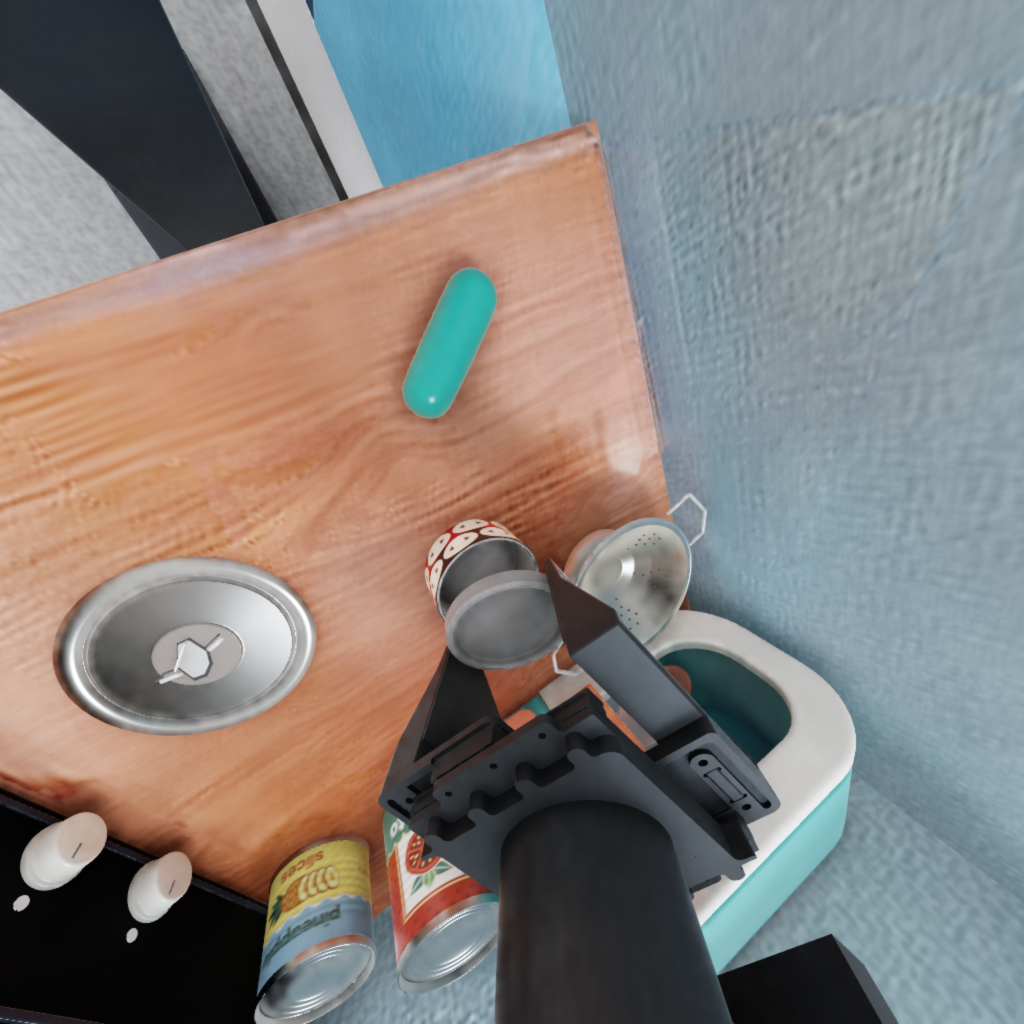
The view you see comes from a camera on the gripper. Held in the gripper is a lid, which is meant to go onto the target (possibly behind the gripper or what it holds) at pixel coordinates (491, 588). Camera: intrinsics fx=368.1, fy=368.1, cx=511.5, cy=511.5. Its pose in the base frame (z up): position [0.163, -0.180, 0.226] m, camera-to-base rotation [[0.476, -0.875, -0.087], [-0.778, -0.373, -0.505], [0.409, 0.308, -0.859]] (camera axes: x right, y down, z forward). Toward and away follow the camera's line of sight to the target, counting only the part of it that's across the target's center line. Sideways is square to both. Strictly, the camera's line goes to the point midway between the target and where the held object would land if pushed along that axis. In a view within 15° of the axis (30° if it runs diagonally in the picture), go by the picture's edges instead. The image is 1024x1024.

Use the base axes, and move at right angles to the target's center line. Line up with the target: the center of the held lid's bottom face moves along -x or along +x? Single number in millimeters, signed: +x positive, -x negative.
4.9

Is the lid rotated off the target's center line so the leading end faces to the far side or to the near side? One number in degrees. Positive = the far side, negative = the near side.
-7

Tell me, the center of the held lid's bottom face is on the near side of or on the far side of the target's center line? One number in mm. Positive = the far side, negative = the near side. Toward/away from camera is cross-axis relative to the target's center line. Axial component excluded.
7.3

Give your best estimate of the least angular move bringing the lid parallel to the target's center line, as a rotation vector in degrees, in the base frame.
[2, 18, 0]

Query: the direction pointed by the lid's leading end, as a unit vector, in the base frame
[0.30, -0.04, -0.95]

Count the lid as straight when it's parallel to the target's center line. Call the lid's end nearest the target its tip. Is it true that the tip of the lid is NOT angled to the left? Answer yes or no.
yes

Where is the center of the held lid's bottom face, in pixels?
[508, 616]

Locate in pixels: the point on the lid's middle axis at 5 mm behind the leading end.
[510, 624]

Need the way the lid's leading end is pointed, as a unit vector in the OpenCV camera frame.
[-0.21, -0.54, 0.81]

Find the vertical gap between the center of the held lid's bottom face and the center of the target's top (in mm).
19.3

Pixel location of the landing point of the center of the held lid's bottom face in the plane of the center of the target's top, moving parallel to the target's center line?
[494, 598]
